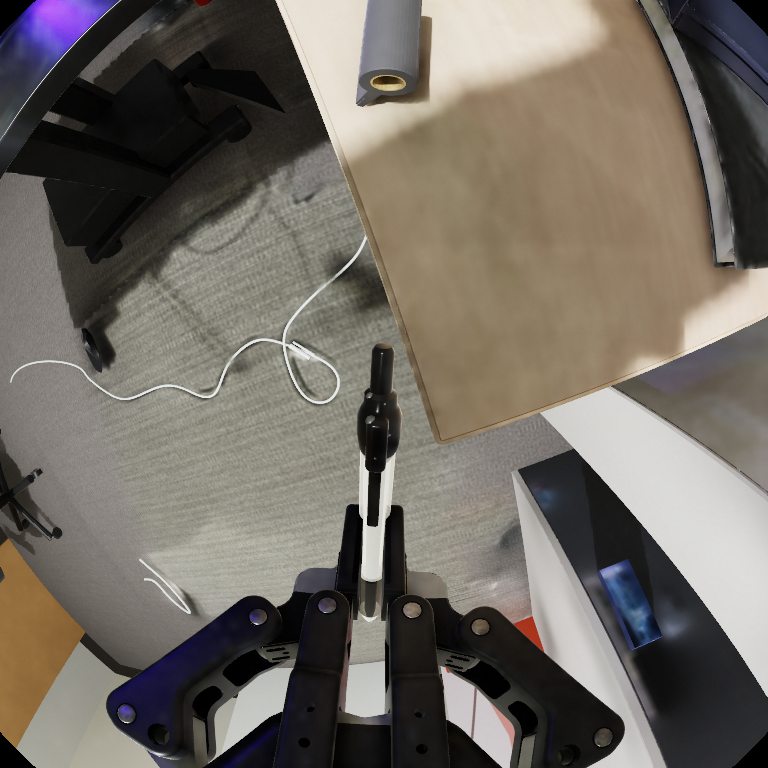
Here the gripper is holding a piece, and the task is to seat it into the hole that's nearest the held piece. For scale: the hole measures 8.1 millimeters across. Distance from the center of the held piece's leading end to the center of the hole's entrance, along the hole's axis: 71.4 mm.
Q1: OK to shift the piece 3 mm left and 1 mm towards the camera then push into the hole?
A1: No. Swing the piece's rear end 8° towards the camera, pivoting on its leading end. Then make that move, and guide it straight in.
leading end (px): [383, 345]
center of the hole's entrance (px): [388, 83]
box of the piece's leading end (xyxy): [371, 341, 394, 349]
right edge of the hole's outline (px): [403, 84]
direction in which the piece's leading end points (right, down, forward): [0.05, -0.90, -0.43]
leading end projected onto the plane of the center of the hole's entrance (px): [400, 85]
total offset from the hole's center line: 3 mm
